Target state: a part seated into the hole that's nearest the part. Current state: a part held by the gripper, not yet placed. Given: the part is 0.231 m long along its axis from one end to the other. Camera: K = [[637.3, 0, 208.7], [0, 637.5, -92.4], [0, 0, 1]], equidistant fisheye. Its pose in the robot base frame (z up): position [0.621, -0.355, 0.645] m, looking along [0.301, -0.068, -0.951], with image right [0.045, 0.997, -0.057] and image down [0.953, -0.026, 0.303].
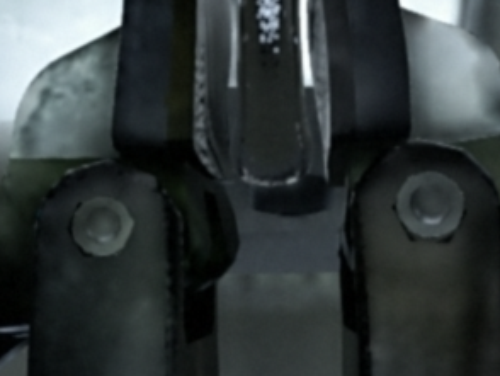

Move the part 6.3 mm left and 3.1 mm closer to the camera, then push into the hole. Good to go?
Not yet. That move goes the wrong way. Tilt the part's tail end 2.4 deg farther from the camera, pivoting on its leading end. Shift the part 6.3 mm right and 3.1 mm closer to the camera. Then slide it straight in.

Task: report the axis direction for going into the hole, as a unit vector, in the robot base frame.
[0.88, 0.00, -0.47]

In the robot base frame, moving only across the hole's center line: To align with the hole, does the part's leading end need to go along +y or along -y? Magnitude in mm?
+y, 5.8 mm

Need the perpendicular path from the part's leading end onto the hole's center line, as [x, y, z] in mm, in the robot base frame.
[1.8, 5.8, 3.4]

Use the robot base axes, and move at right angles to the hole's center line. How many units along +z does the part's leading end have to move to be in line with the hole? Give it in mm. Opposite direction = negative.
3.4
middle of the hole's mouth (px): (293, 194)
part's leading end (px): (272, 173)
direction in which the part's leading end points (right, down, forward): [0.09, 0.67, 0.74]
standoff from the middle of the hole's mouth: 7.3 mm
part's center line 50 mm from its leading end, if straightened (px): (276, 88)
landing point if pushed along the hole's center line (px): (271, 182)
